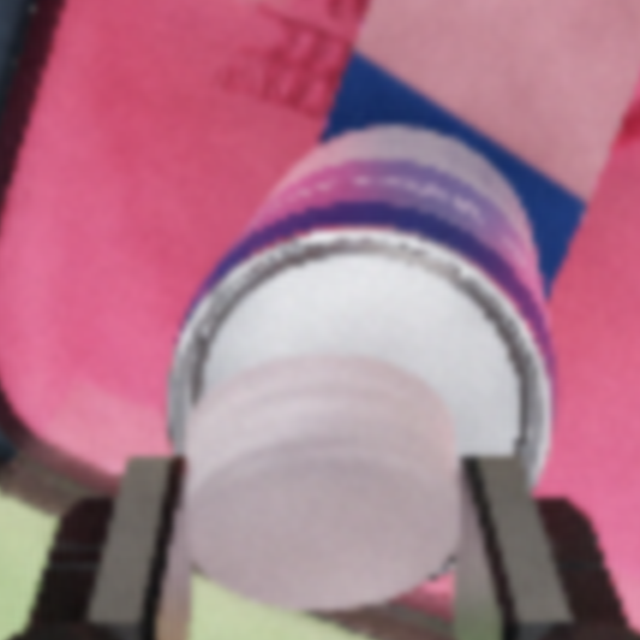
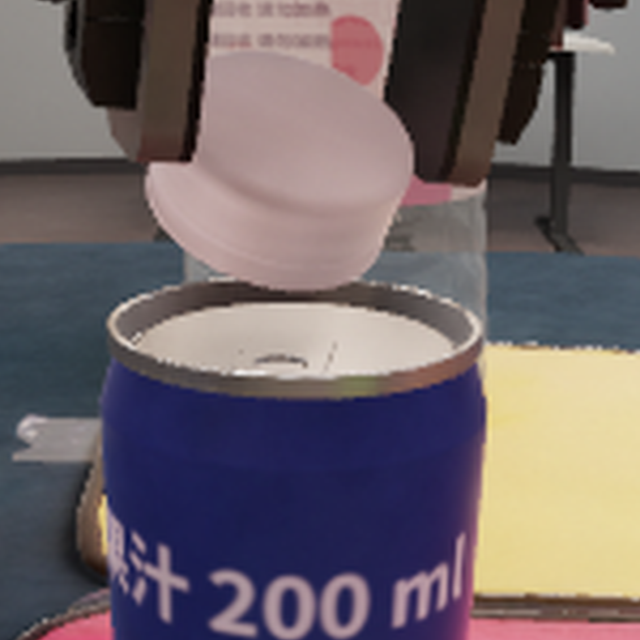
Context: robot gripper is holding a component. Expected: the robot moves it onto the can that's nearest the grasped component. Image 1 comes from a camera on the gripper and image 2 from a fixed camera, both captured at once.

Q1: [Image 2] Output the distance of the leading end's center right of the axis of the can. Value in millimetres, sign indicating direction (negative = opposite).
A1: -3.9

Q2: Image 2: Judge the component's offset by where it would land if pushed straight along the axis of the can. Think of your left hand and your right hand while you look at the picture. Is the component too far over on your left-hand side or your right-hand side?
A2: It's too far over on the left-hand side.

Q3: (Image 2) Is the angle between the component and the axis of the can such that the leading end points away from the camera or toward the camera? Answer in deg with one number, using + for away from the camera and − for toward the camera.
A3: 29

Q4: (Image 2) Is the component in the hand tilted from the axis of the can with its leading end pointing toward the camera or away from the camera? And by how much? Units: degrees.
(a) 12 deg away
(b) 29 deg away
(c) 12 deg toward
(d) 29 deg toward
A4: b

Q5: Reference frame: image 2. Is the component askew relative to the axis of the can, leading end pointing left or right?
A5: Left

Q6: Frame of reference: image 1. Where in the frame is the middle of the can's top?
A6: [358, 413]

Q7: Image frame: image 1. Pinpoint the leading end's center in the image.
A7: [319, 441]

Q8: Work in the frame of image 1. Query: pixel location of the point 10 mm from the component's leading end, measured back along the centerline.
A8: [322, 507]

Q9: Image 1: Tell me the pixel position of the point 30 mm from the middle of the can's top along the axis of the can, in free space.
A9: [338, 494]

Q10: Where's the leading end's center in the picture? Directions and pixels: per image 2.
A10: [265, 205]

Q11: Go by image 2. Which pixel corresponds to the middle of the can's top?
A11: [294, 336]

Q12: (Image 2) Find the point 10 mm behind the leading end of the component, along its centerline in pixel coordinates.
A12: [286, 148]

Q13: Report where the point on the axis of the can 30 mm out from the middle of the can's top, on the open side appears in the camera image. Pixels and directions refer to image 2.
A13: [294, 117]

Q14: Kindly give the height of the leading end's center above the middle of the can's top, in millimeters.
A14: 17.9 mm

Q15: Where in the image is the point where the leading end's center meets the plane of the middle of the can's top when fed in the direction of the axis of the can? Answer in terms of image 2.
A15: [266, 333]

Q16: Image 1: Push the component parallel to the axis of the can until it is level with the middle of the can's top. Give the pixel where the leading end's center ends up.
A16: [332, 397]
